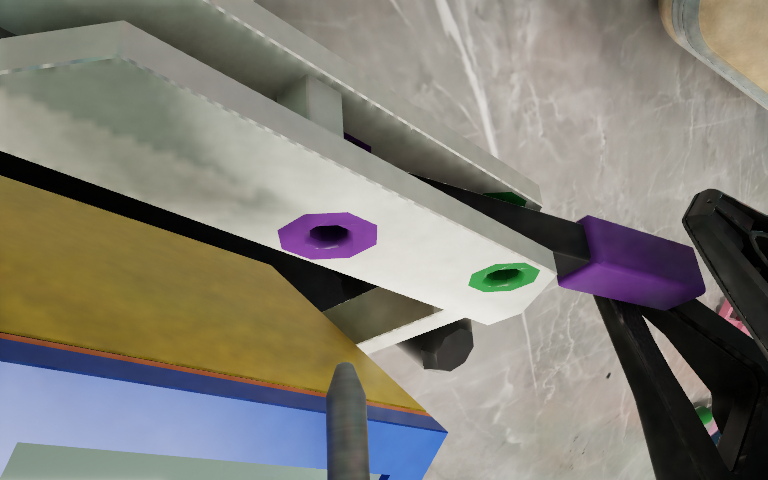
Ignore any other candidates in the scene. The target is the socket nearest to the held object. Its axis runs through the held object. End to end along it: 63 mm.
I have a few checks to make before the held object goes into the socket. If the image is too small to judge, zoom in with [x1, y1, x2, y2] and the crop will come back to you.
[70, 30, 520, 480]
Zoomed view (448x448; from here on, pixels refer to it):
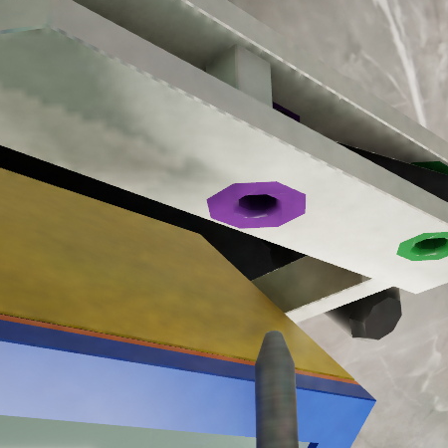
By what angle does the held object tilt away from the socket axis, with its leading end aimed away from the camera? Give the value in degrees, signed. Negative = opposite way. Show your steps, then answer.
If it were straight, the held object would be seen about 72° from end-on
It's seen about 76° from end-on
Its tail end leans 76 - 72 = 4° away from the camera, so its leading end points toward the camera
So: -4
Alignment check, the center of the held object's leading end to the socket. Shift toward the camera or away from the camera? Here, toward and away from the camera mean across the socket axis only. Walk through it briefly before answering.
Leading end at (273, 332), socket at (257, 206)
Gap along the axis ≈ 24.7 mm
Pushed straight in, it lands at (266, 189)
Its miss has a component of 16.5 px toward the camera
Scale that way ≈ 2.8 px/mm
Offset = 16.5 / 2.8 = 5.9 mm
So: away
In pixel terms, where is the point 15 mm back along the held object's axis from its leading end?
(277, 435)
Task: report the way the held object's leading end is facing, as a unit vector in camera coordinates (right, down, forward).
[-0.06, -0.91, 0.40]
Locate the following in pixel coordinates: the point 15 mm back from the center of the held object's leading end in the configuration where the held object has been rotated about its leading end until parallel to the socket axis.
(278, 434)
